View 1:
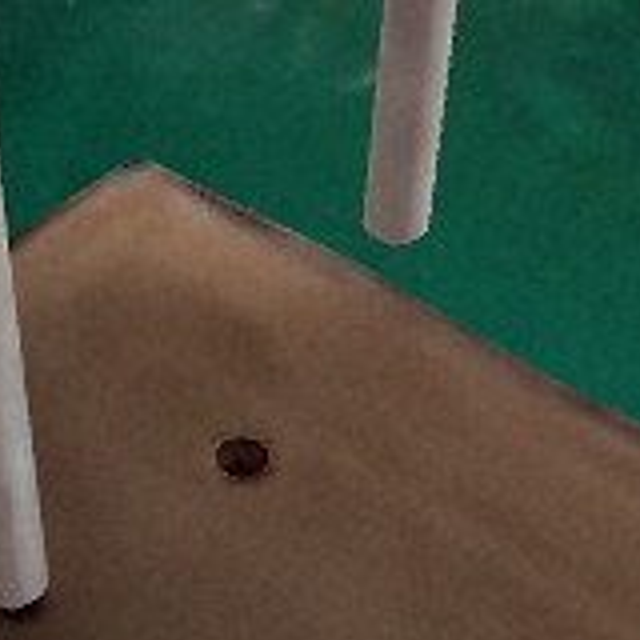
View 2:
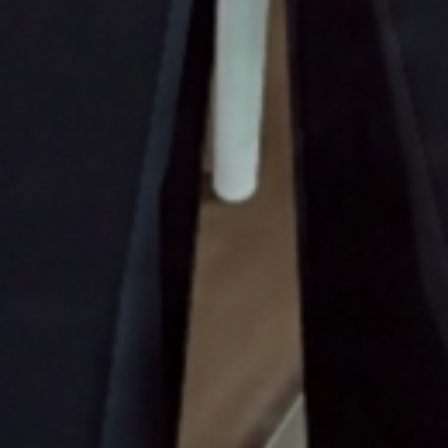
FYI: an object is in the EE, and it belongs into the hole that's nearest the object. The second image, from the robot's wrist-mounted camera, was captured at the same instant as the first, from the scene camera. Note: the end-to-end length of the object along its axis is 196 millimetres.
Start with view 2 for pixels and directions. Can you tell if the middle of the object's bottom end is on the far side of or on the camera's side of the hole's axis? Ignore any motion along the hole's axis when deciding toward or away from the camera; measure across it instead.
camera's side
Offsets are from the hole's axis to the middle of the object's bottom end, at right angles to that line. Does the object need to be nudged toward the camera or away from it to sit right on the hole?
Away from it
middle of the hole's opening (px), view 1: (241, 456)
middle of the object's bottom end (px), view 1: (395, 230)
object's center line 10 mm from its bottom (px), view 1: (408, 113)
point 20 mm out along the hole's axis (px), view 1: (252, 265)
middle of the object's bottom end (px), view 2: (234, 185)
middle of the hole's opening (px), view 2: (207, 186)
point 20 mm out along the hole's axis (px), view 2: (207, 120)
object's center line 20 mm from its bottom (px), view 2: (238, 107)
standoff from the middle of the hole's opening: 22 mm
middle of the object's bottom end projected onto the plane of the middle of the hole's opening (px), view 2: (231, 254)
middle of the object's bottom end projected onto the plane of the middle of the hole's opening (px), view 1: (366, 446)
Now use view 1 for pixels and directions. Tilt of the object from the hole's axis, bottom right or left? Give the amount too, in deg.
1 degree right
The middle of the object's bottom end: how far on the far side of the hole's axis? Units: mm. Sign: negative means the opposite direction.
+2
